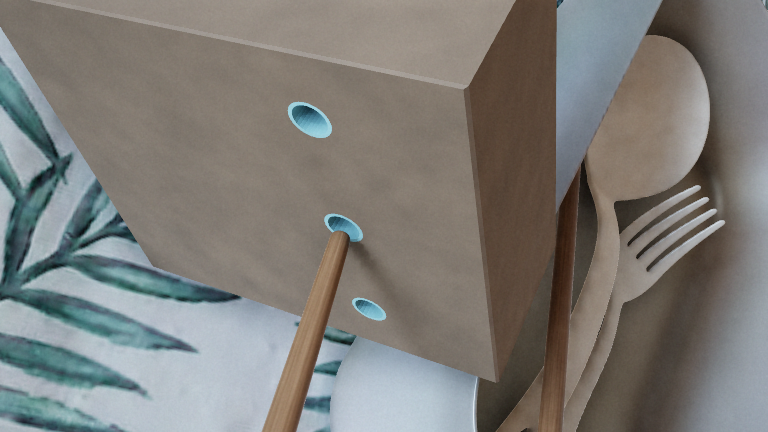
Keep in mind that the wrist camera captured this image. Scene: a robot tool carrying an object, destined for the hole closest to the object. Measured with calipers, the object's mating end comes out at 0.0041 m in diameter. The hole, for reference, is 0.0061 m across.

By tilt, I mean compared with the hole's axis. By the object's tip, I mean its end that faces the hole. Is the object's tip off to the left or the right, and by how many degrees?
The left, 10.2°
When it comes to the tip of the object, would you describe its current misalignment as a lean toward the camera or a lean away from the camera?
Away
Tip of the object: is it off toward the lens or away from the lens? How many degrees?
Away from the lens, 9.0°
